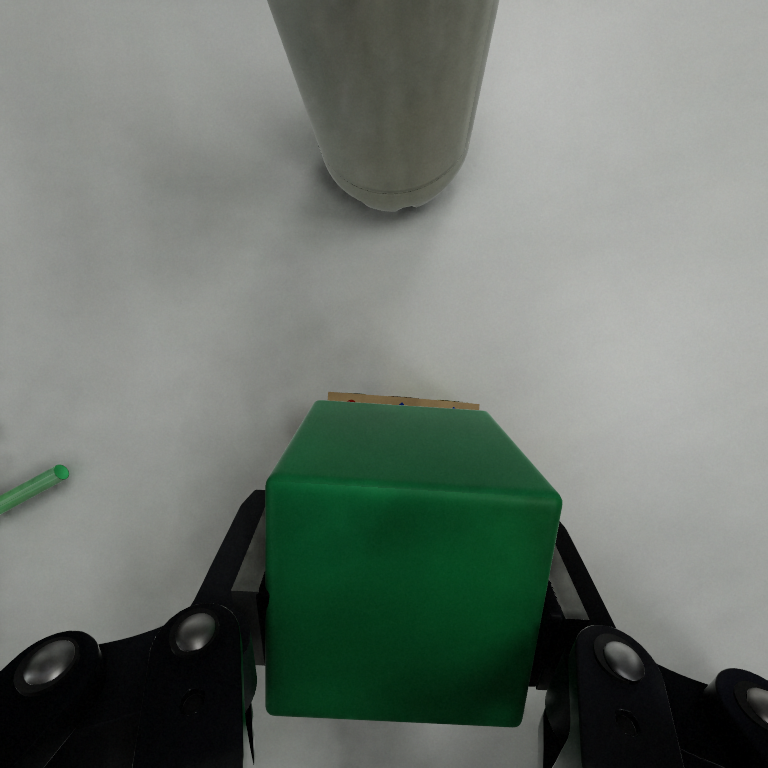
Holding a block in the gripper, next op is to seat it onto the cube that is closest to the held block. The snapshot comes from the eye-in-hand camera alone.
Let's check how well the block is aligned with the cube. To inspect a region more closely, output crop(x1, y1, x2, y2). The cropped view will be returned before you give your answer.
crop(160, 320, 540, 700)
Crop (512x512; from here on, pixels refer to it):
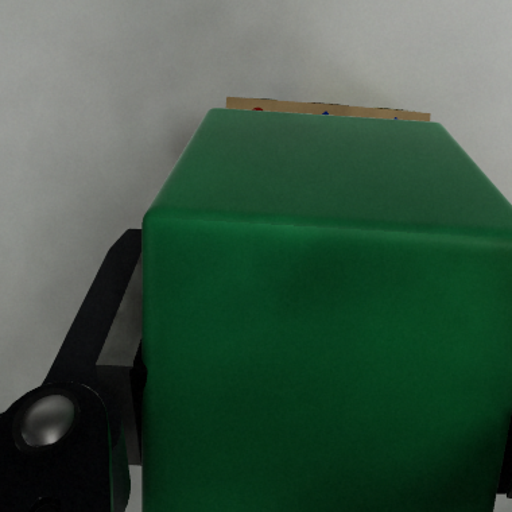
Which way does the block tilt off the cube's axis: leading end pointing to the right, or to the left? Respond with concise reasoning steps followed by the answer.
Leading end at (317,220)
30 mm back along its center line: (322,305)
If it were straight, that would be at (310,253)
The difference has a component of 12.4 px to the right
At about 6.04 px/mm, that's 12.4 / 6.04 = 2.1 mm
Its back end leans asin(2.1 / 30) = 4° that way, so its leading end points to the left
Answer: left
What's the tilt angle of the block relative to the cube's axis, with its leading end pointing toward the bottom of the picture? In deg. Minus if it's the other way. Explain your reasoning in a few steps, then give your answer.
Leading end at (317,220)
30 mm back along its center line: (322,305)
If it were straight, that would be at (310,253)
The difference has a component of 54.7 px toward the bottom of the picture
At about 6.18 px/mm, that's 54.7 / 6.18 = 8.9 mm
Its back end leans asin(8.9 / 30) = 17° that way, so its leading end points toward the top of the picture
Answer: -17
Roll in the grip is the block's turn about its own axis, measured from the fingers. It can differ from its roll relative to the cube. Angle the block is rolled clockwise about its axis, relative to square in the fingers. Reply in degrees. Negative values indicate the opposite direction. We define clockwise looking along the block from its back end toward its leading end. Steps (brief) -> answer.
Across its leading end, its midline runs from (204,214) to (428,227)
Square in the fingers, that would run from (204,213) to (428,228)
So it's rolled about 0°
Answer: 0
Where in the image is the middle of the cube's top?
(320,207)
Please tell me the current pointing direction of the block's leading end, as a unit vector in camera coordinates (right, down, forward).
[0.00, -0.23, 0.97]
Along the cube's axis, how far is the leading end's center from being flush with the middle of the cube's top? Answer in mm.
Unclear when looking along the axis: probably 7 to 23 mm. A look from the side would settle it.
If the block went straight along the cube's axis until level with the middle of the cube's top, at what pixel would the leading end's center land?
(319,207)
